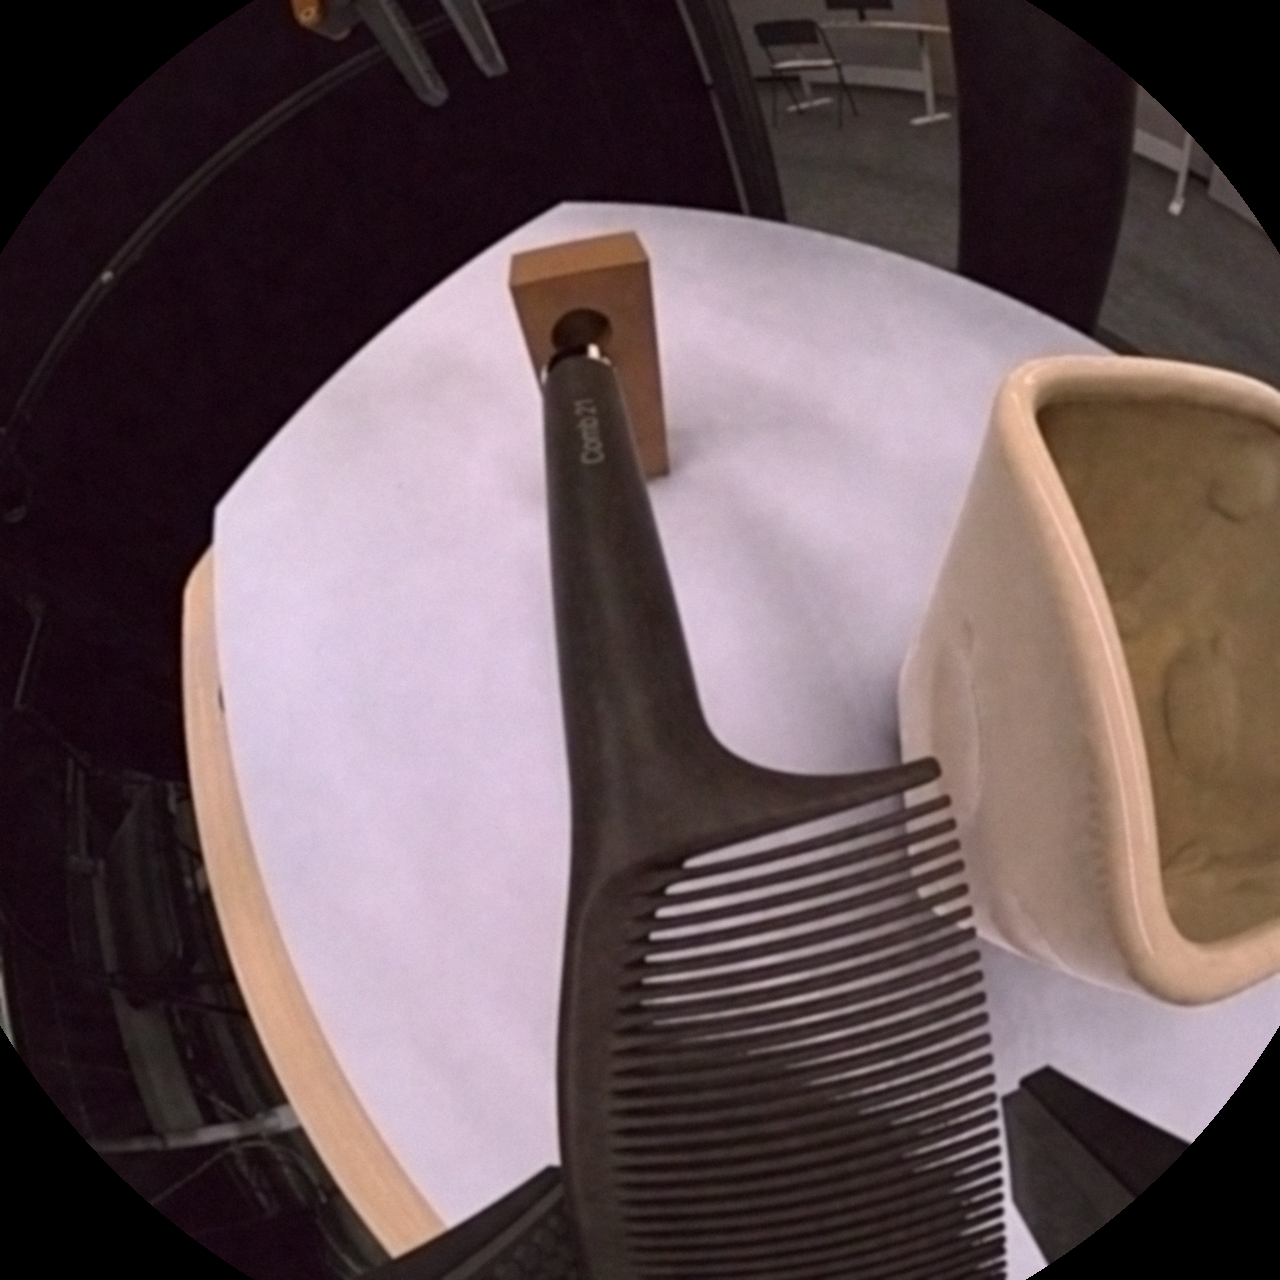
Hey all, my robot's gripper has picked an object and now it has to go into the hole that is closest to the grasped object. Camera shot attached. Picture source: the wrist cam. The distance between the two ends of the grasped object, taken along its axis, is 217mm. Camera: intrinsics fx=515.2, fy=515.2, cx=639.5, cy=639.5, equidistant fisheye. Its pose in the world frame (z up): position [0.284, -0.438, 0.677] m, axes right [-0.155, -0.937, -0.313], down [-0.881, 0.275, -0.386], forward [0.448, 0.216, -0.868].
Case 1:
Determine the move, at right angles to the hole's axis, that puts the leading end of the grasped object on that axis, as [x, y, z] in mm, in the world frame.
[0.0, -0.4, -7.6]

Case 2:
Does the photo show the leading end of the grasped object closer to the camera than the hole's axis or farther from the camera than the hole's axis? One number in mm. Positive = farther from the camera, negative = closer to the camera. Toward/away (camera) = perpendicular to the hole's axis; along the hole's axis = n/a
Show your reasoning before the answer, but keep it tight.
Leading end at [578, 373], hole at [581, 334]
Gap along the axis ≈ 33.6 mm
Pushed straight in, it lands at [570, 316]
Its miss has a component of 19.5 px closer to the camera
Scale that way ≈ 2.71 px/mm
Offset = 19.5 / 2.71 = 7.2 mm
=> -7.2

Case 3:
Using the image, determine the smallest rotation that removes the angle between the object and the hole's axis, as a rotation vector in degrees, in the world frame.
[0, -4, -2]

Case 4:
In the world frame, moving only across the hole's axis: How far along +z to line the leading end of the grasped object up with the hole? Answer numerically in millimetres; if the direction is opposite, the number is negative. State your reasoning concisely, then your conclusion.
Move right ≈ 2.5 mm, along [0.00, -0.96, -0.27]
Move farther from the camera ≈ 7.2 mm, along [0.00, 0.27, -0.96]
z: 2.5 × -0.27 + 7.2 × -0.96 = -7.6 mm
=> -7.6

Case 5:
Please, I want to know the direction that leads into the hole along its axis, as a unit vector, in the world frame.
[1.00, 0.00, 0.00]

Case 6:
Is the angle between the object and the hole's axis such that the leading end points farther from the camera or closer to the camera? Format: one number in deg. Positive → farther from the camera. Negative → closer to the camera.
5

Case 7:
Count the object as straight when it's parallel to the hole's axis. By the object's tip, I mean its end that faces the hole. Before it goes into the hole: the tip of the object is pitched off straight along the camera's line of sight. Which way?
Away from the lens

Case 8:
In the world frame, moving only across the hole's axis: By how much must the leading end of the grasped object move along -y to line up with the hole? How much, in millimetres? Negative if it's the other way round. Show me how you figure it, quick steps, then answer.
Move right ≈ 2.5 mm, along [0.00, -0.96, -0.27]
Move farther from the camera ≈ 7.2 mm, along [0.00, 0.27, -0.96]
y: 2.5 × -0.96 + 7.2 × 0.27 = -0.5 mm
=> 0.5

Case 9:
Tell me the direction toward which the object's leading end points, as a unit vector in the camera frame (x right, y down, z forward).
[-0.16, -0.84, 0.52]

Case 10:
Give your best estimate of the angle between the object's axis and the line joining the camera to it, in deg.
28

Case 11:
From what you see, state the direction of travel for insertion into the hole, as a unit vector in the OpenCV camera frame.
[-0.16, -0.88, 0.45]

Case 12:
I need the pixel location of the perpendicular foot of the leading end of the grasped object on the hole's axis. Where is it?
[591, 393]

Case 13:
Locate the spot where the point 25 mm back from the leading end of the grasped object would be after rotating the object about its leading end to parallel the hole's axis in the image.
[586, 432]
